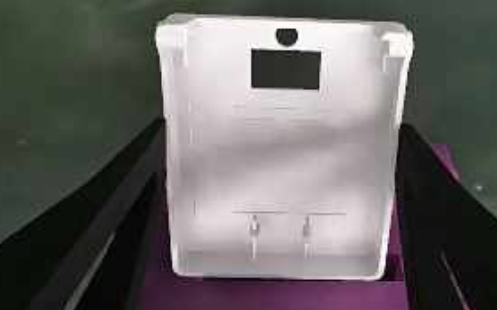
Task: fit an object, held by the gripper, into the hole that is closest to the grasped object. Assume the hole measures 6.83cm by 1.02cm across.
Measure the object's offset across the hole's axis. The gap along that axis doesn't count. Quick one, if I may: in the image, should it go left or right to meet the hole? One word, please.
right

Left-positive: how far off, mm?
7 mm

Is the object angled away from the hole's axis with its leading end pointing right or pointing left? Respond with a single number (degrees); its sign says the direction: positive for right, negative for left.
-1

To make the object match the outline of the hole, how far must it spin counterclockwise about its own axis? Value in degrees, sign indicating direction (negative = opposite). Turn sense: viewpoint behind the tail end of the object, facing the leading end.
0

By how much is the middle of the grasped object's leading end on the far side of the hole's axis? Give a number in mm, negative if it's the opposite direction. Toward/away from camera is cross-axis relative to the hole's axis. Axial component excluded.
-1

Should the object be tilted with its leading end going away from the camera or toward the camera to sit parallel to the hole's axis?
away

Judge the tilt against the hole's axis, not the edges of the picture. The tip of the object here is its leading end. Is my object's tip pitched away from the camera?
No.
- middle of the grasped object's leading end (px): [279, 266]
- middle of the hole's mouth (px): [300, 266]
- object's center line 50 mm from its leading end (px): [283, 139]
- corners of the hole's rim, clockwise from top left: [200, 252], [399, 253], [404, 281], [194, 280]
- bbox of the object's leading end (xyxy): [175, 252, 380, 281]
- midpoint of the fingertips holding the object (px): [283, 135]
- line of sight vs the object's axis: 42 degrees

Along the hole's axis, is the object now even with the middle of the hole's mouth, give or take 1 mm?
yes
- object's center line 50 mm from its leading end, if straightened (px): [279, 148]
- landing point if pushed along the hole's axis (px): [279, 268]
